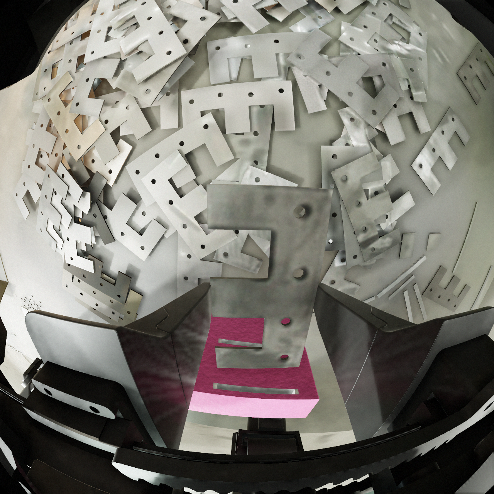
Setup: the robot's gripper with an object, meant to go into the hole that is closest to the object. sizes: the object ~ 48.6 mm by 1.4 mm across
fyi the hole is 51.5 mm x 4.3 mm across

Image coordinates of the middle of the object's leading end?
(258, 367)
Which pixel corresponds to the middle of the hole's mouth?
(257, 390)
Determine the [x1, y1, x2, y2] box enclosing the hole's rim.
[216, 383, 295, 394]
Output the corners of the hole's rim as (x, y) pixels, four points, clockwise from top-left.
(217, 383), (294, 389), (295, 394), (216, 388)
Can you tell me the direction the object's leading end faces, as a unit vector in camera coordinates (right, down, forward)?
[-0.02, 0.92, 0.39]
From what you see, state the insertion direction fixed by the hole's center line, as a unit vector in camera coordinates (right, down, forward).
[-0.18, 0.91, 0.37]
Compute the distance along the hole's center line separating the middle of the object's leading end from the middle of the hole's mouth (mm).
21.4
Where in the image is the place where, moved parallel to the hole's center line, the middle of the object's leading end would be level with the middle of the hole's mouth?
(251, 386)
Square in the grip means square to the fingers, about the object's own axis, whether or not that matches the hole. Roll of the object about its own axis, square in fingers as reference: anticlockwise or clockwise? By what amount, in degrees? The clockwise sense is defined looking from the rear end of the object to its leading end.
0 deg
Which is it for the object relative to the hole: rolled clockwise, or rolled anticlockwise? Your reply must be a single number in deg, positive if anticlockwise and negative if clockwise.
0
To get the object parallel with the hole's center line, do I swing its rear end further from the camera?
yes
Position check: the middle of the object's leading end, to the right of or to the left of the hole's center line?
left
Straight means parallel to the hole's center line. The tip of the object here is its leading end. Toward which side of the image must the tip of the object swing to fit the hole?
Left
